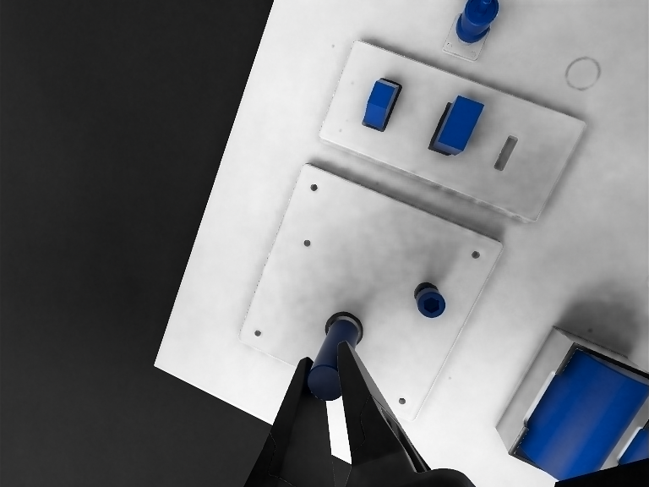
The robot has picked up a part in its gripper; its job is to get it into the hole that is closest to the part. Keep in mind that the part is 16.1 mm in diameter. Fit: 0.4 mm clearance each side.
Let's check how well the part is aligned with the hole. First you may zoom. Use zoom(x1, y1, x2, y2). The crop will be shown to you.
zoom(300, 300, 400, 400)
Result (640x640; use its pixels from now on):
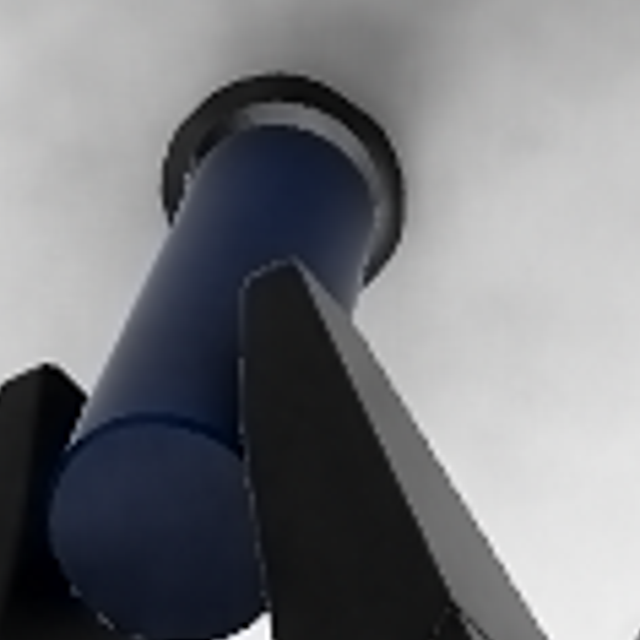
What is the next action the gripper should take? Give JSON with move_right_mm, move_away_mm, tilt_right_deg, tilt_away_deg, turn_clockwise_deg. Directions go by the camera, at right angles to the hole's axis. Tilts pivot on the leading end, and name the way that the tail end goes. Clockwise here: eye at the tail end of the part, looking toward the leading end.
{"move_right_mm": -0.3, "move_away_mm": -0.2, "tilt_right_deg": 2, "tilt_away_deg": -2, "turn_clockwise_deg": 0}
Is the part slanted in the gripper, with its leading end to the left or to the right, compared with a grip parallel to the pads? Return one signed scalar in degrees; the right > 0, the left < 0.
0
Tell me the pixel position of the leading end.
[282, 211]
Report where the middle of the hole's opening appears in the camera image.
[282, 196]
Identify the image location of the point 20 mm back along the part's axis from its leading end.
[243, 320]
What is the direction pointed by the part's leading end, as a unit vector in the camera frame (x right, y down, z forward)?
[0.21, -0.16, 0.97]
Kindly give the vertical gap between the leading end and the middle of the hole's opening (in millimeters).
2.5 mm
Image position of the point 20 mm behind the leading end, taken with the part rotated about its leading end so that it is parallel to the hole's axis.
[254, 313]
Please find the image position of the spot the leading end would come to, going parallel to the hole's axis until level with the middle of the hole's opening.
[285, 199]
